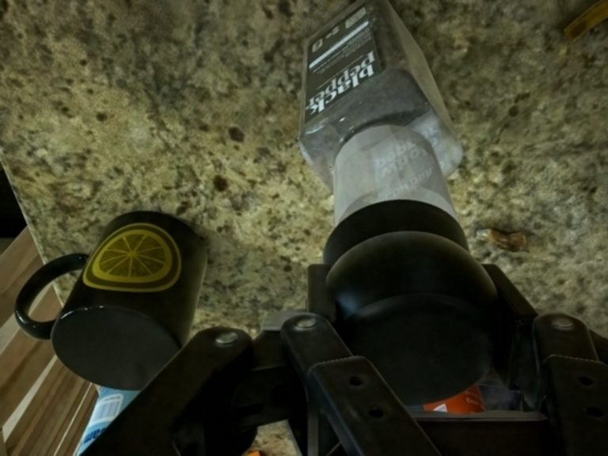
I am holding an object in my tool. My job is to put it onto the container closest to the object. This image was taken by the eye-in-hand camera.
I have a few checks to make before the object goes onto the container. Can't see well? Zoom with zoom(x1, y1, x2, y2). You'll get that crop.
zoom(240, 80, 560, 400)
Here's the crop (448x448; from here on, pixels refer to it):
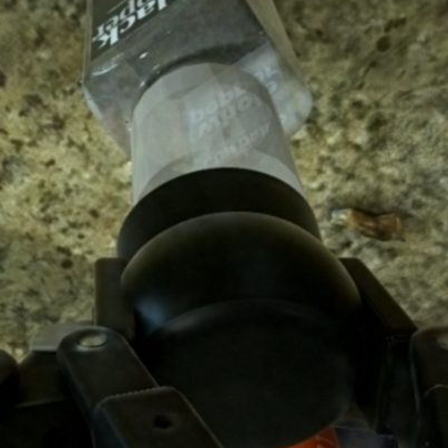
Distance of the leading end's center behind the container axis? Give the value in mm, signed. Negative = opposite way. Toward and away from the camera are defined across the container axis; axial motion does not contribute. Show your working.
Leading end at (216, 248), container at (219, 217)
Gap along the axis ≈ 9.1 mm
Pushed straight on, it lands at (212, 224)
Its miss has a component of 5.7 px away from the viewer
Scale that way ≈ 3.13 px/mm
Offset = 5.7 / 3.13 = 1.8 mm
Final answer: 1.8
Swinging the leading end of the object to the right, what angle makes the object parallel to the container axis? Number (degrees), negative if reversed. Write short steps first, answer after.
Leading end at (216, 248)
30 mm back along its center line: (234, 344)
If it were straight, that would be at (232, 344)
The difference has a component of 2.5 px to the right
At about 4.91 px/mm, that's 2.5 / 4.91 = 0.5 mm
Its back end leans asin(0.5 / 30) = 1° that way, so its leading end points to the left
Final answer: 1
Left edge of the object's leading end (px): (118, 265)
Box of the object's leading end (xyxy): [116, 166, 318, 319]
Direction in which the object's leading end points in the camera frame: [0.01, -0.61, 0.79]
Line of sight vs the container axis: 40°
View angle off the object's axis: 42°
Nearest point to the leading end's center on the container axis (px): (223, 241)
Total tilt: 1°
